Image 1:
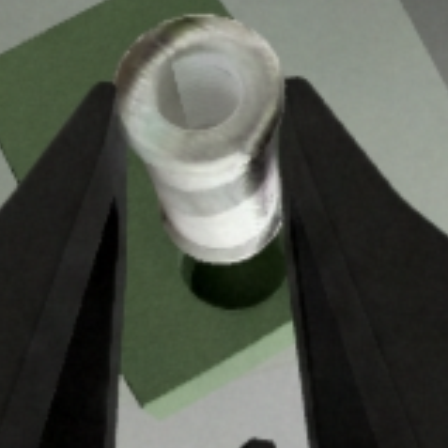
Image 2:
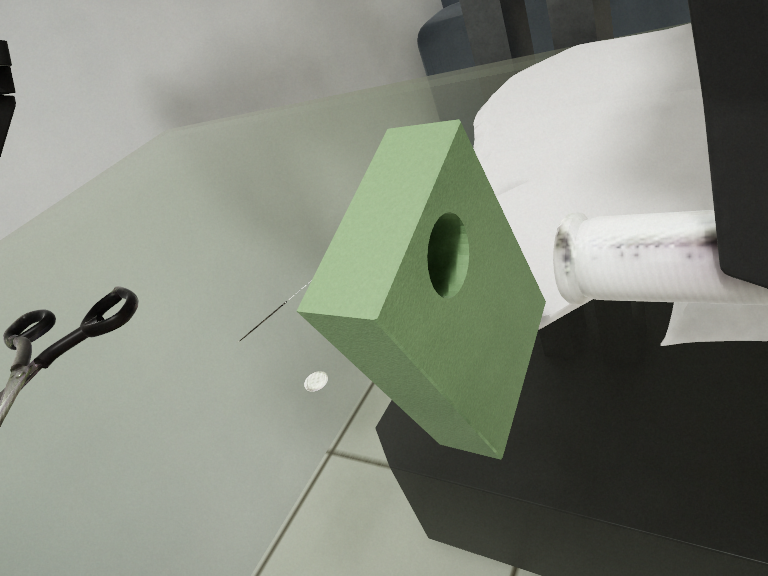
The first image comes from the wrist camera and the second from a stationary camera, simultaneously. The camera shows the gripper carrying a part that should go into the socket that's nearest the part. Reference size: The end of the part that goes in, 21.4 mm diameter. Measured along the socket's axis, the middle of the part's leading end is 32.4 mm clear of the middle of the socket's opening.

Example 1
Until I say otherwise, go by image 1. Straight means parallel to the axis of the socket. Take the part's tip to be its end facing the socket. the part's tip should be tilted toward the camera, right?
yes
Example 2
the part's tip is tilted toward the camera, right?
no
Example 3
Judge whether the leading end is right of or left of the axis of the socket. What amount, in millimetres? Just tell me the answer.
right, 0.4 mm
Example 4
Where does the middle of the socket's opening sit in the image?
(234, 256)
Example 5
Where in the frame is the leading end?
(222, 205)
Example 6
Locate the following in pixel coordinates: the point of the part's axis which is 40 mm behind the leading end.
(200, 118)
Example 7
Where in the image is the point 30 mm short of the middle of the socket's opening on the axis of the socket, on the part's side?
(220, 209)
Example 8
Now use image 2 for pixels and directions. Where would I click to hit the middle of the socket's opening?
(449, 255)
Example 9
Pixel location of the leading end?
(568, 258)
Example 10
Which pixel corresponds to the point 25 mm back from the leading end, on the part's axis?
(686, 256)
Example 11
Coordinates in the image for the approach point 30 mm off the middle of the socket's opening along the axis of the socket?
(559, 258)
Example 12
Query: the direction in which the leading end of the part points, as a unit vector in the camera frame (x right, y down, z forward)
[-0.79, -0.01, 0.61]
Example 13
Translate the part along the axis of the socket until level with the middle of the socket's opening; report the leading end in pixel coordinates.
(448, 255)
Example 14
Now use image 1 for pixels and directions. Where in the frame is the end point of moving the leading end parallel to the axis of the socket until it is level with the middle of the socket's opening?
(236, 257)
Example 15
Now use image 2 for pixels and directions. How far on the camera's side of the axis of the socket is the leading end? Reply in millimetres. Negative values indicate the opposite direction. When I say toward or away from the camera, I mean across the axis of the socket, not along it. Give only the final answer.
+0.5
